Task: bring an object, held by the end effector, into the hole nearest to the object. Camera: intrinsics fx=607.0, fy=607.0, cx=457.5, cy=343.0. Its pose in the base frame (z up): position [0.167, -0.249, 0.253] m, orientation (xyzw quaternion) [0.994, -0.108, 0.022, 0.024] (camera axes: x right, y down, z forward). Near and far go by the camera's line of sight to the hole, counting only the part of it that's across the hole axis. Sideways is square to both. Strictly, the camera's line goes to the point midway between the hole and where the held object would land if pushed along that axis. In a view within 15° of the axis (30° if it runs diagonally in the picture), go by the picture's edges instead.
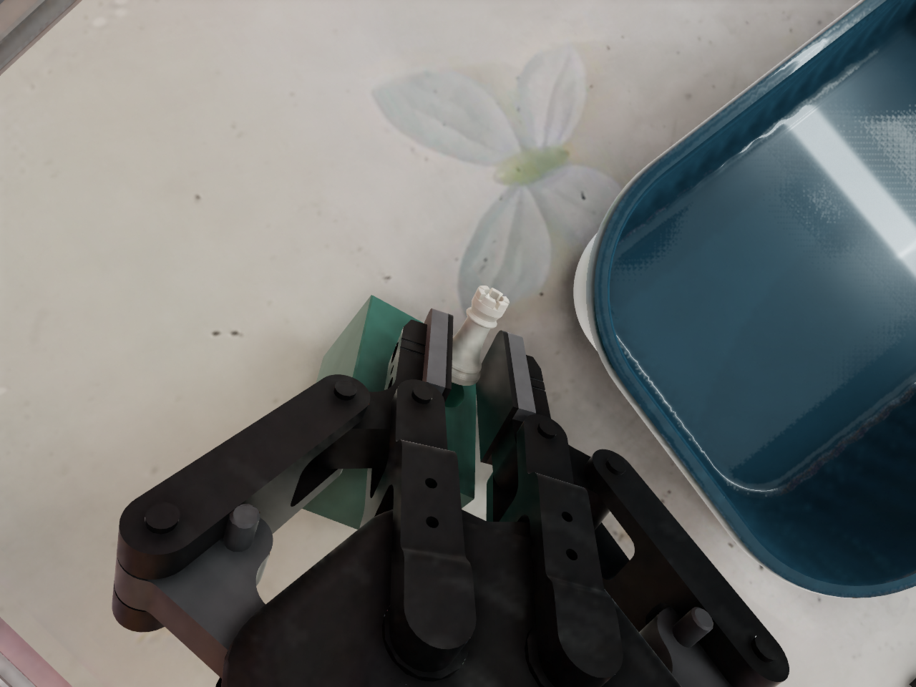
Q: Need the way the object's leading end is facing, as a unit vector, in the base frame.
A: [-0.57, -0.71, -0.42]
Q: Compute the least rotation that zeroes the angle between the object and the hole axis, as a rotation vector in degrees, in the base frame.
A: [11, -2, -11]
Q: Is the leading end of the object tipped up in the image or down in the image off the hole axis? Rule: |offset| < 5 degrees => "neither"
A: Down
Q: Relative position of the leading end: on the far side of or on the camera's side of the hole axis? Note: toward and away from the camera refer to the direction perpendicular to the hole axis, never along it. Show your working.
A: Leading end at (453, 369), hole at (441, 383)
Gap along the axis ≈ 9.6 mm
Pushed straight in, it lands at (436, 386)
Its miss has a component of 5.1 px towards the camera
Scale that way ≈ 1.88 px/mm
Offset = 5.1 / 1.88 = 2.7 mm
Final answer: Camera's side
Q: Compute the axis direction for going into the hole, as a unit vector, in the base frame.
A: [-0.67, -0.49, -0.56]
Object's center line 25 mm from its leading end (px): (488, 305)
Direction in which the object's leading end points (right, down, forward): [-0.43, 0.79, 0.44]
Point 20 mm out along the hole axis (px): (476, 347)
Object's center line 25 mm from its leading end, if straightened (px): (501, 321)
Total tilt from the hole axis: 16 degrees
